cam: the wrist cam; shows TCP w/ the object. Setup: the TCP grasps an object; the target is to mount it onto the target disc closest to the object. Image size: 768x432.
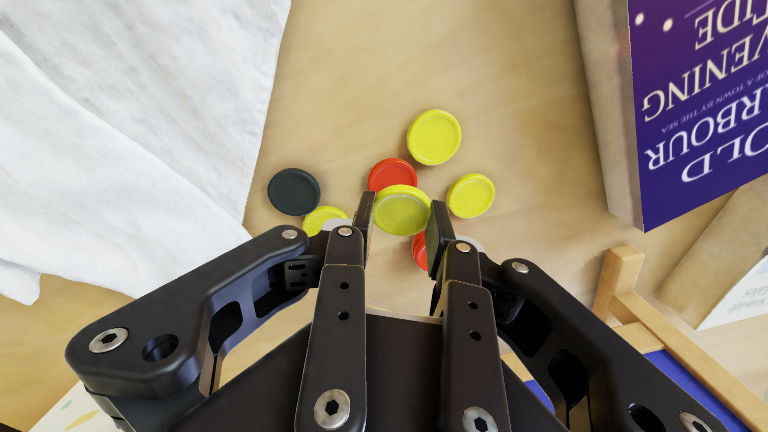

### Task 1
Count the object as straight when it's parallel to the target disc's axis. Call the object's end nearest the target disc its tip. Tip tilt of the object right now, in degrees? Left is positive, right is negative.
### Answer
-14°

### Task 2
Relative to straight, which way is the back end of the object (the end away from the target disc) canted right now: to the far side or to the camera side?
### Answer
Far side
